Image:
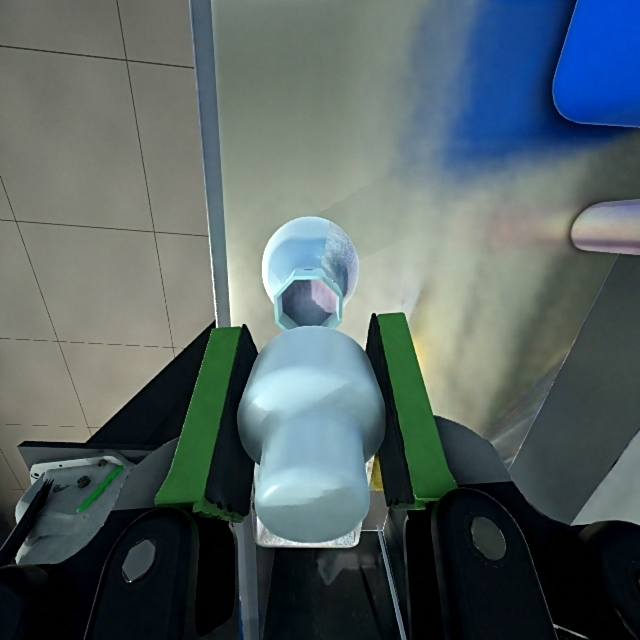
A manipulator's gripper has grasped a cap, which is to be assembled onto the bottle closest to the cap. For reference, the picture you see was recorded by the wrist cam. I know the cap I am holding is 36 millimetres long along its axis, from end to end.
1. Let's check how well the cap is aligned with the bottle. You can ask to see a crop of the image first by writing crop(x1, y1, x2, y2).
crop(80, 180, 460, 560)
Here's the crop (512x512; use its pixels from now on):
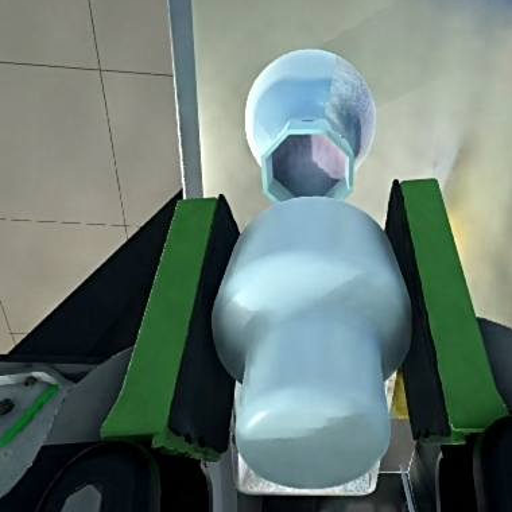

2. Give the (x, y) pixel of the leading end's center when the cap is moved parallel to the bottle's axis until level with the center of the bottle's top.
(313, 207)

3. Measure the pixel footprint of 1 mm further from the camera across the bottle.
3.2

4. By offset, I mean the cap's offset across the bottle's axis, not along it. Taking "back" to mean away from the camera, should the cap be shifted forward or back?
forward

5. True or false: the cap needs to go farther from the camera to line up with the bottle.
False

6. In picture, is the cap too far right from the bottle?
Yes

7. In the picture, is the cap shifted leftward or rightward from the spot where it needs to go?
It's shifted rightward.

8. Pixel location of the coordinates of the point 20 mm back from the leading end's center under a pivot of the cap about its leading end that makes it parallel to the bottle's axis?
(313, 337)

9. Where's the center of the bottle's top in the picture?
(307, 175)

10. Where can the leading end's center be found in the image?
(313, 265)

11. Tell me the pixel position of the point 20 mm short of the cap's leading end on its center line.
(313, 339)

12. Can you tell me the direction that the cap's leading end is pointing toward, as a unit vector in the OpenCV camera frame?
[-0.03, -0.38, 0.92]
